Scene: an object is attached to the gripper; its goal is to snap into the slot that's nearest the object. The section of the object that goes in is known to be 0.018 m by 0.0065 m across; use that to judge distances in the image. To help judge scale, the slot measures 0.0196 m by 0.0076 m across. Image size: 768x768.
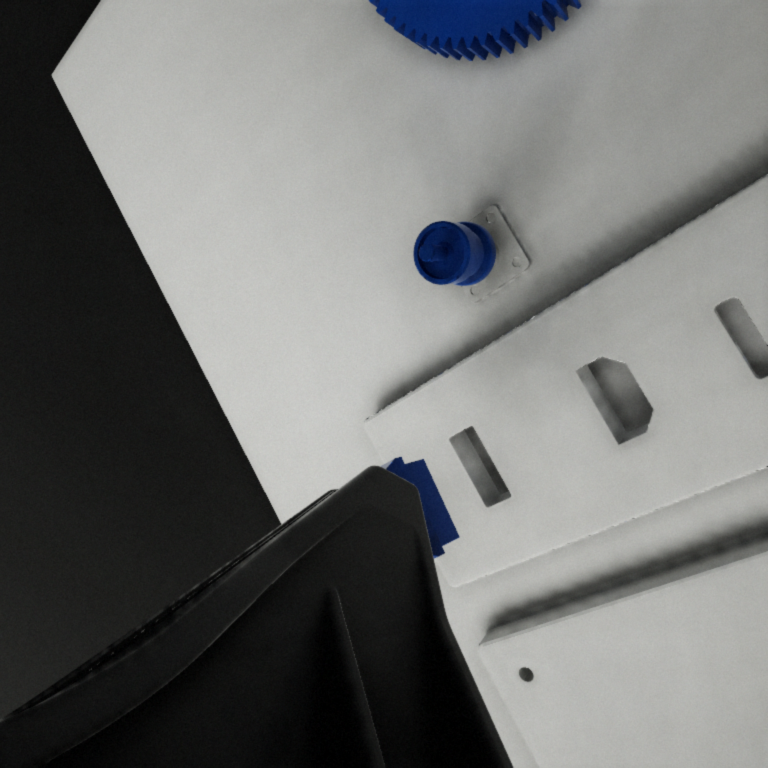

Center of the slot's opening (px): x=479, y=466
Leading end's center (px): x=430, y=503
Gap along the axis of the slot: 24.6 mm
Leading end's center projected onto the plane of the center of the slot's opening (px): x=472, y=471
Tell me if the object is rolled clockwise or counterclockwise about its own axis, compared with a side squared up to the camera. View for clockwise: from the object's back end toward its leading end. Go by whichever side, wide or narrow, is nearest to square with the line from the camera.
Counterclockwise
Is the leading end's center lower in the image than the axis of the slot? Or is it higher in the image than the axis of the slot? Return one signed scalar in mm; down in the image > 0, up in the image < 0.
1.4
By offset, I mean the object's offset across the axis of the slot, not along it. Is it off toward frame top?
No
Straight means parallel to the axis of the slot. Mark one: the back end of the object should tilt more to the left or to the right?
right
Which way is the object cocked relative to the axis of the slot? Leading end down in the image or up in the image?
Down
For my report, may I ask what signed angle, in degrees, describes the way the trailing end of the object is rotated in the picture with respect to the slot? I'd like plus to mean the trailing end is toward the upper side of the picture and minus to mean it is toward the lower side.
+5.9°
